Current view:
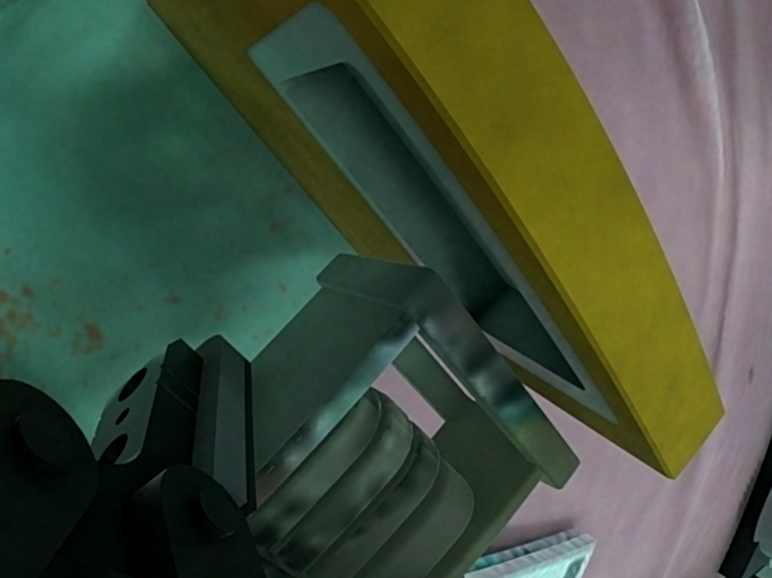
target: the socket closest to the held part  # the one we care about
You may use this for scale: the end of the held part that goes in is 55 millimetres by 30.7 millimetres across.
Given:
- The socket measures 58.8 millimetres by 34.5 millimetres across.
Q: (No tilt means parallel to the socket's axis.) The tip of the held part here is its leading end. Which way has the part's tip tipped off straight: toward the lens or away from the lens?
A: Away from the lens, by 9°.
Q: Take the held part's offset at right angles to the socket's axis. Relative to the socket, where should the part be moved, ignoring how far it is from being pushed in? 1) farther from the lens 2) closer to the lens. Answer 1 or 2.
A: 2
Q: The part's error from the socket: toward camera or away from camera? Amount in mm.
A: Away from camera, 23.4 mm.
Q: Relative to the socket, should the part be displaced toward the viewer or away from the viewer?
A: Toward the viewer
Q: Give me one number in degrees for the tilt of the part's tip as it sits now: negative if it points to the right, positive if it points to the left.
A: +5°
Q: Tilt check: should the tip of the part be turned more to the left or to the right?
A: right
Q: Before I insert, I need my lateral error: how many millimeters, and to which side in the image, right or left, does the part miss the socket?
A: 18.7 mm, right
